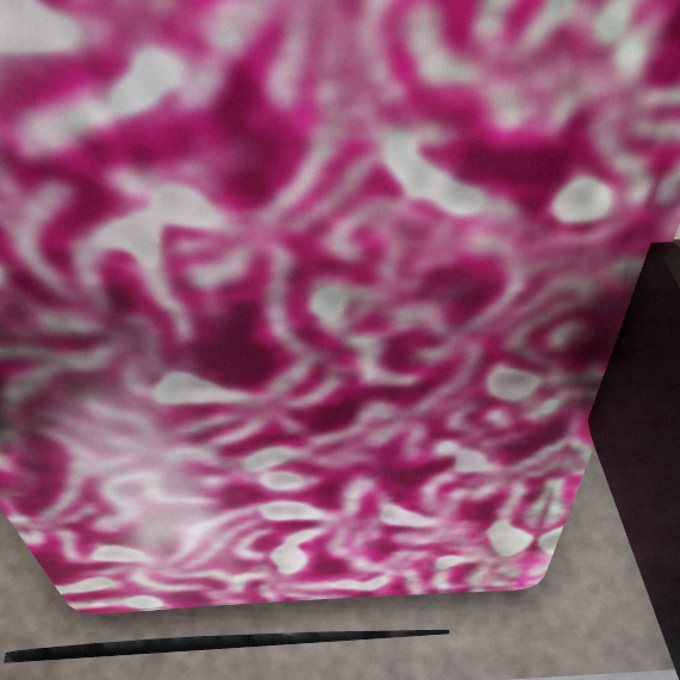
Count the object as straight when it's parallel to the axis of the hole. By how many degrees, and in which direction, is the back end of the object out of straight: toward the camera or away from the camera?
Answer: 3°, away from the camera
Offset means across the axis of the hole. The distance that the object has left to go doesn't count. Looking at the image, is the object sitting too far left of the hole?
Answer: No
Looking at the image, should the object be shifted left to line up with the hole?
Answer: Yes
